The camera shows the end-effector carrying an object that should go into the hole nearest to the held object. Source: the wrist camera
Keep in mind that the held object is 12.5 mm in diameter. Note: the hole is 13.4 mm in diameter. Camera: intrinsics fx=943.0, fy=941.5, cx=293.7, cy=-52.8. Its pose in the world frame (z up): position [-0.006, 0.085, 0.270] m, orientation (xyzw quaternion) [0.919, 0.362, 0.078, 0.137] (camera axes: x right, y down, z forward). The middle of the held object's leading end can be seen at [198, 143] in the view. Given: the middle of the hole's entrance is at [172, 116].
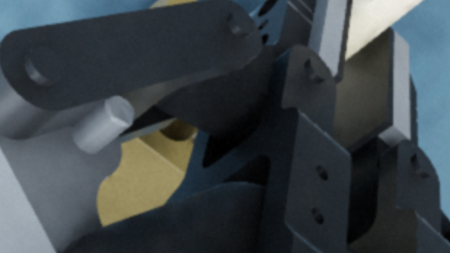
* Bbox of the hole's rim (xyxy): [150, 92, 194, 141]
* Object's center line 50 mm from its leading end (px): [347, 24]
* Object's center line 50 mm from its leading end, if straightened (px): [337, 43]
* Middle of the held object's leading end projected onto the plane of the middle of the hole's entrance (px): [194, 146]
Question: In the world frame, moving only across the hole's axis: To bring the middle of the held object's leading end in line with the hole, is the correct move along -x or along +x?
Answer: -x
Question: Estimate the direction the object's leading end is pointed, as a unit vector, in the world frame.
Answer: [-0.04, -0.99, -0.17]
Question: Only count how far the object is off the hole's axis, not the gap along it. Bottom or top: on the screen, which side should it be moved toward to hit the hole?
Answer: top
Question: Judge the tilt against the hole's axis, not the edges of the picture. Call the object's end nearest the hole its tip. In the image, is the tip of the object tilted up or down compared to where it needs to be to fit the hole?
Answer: down
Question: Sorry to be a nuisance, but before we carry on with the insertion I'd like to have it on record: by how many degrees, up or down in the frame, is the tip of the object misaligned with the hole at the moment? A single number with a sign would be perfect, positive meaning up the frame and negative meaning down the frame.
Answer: -2.2°
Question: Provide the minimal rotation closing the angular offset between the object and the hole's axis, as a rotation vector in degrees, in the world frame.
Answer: [11, -1, 2]
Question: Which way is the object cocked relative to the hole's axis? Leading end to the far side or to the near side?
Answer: Near side
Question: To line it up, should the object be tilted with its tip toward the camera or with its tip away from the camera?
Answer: Tilt it 11.2° with its tip away from the camera.
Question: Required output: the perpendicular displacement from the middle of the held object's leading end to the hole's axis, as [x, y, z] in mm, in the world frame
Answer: [-8.5, 1.2, -3.2]
